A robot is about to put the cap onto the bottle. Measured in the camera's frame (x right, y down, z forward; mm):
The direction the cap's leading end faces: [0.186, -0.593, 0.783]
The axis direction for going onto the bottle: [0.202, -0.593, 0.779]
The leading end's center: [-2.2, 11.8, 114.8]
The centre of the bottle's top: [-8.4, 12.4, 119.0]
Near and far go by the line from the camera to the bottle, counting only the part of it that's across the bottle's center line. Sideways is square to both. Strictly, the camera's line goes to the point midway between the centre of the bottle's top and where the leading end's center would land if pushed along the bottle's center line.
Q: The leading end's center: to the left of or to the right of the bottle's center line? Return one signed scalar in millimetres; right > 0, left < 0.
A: 5.6

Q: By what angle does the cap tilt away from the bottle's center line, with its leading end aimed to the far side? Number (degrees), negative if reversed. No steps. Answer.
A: 0

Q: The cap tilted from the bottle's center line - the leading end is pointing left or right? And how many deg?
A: 1 degree left

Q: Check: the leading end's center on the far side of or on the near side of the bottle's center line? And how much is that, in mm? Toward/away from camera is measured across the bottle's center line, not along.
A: 4.8 mm to the near side
